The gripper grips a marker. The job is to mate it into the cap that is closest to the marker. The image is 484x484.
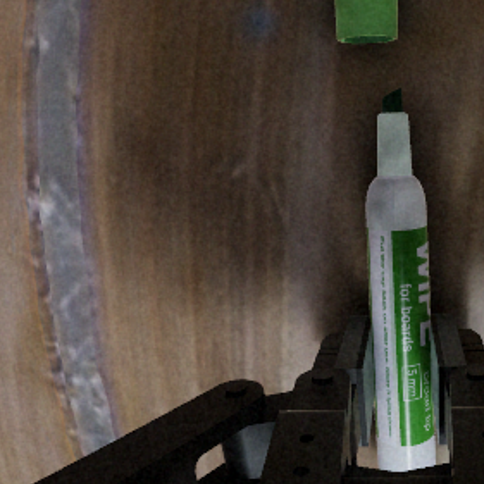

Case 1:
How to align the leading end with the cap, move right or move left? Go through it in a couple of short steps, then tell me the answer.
Leading end at (395, 88), cap at (367, 39)
Gap along the axis ≈ 12.9 mm
Pushed straight in, it lands at (393, 39)
Its miss has a component of 26.3 px right
Scale that way ≈ 3.88 px/mm
Offset = 26.3 / 3.88 = 6.8 mm
Answer: Left
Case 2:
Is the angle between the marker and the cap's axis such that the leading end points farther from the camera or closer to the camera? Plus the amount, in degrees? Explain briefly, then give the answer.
If it were straight, the marker would be seen about 87° from end-on
It's seen about 86° from end-on
Its back end leans 87 - 86 = 1° closer to the camera, so its leading end points farther from the camera
Answer: Farther, 1 degree
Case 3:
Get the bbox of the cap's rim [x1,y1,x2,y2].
[341, 35, 393, 43]
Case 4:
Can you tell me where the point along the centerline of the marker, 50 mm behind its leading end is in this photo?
(401, 274)
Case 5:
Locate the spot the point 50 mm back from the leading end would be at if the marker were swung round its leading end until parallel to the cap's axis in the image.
(401, 272)
